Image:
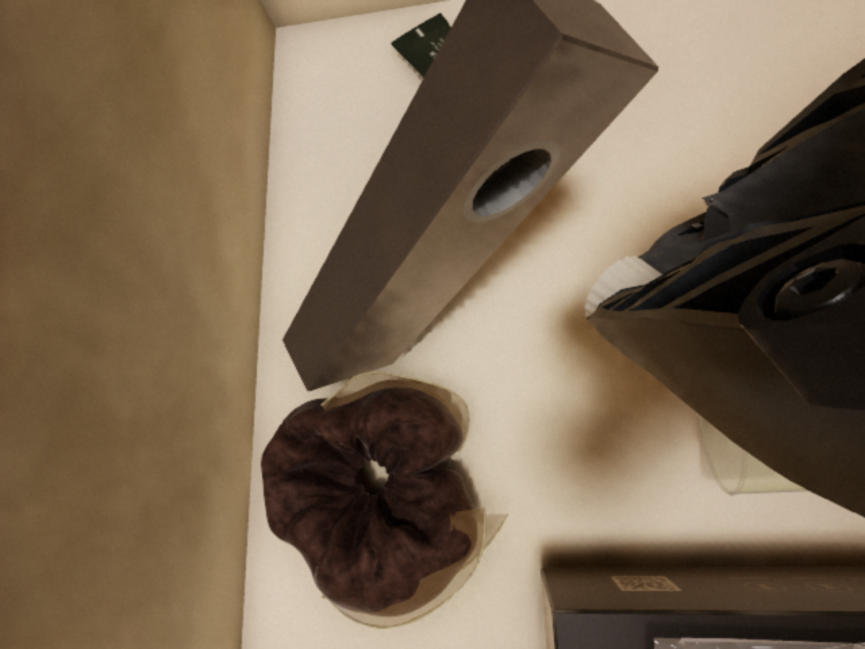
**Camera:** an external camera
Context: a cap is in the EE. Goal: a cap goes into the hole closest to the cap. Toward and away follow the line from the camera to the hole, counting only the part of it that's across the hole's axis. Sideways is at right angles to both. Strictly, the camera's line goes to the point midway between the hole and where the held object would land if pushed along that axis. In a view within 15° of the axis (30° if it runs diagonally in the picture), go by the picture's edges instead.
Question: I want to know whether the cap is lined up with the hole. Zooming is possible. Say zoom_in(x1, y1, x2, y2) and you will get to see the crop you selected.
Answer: zoom_in(400, 120, 660, 380)
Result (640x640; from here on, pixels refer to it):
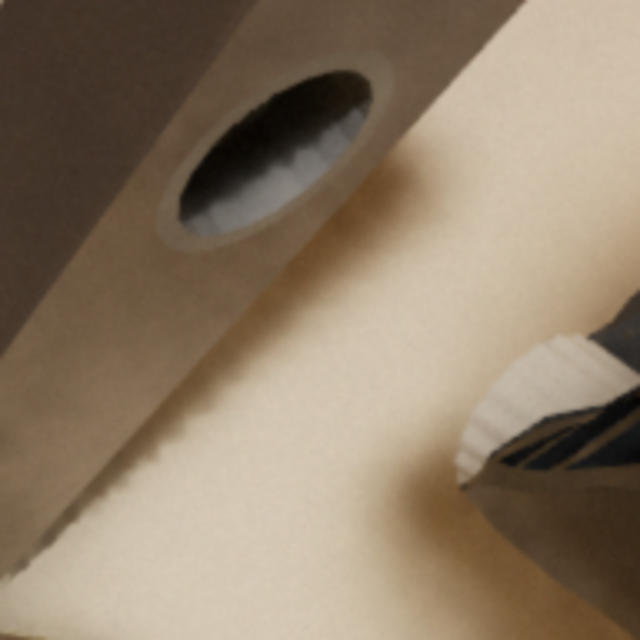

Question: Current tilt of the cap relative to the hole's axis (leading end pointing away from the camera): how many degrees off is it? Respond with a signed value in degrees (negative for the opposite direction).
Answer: 21

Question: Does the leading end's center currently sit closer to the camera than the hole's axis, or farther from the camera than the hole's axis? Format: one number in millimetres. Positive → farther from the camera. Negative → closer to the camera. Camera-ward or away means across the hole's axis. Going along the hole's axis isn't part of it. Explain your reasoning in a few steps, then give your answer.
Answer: Leading end at [527, 419], hole at [275, 158]
Gap along the axis ≈ 27.9 mm
Pushed straight in, it lands at [337, 163]
Its miss has a component of 42.2 px farther from the camera
Scale that way ≈ 4.77 px/mm
Offset = 42.2 / 4.77 = 8.8 mm
So: 8.8

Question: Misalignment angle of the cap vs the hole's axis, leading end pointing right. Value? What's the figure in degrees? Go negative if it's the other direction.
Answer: -16

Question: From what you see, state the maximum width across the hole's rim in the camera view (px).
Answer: 235

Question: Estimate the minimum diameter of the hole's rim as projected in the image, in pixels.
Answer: 95

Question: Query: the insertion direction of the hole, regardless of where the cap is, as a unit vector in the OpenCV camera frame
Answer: [-0.49, -0.82, 0.28]

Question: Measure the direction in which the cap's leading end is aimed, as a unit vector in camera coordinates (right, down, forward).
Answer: [-0.51, -0.56, 0.66]

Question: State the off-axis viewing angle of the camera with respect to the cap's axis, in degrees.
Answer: 62

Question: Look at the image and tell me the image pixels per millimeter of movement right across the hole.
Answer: 12.8
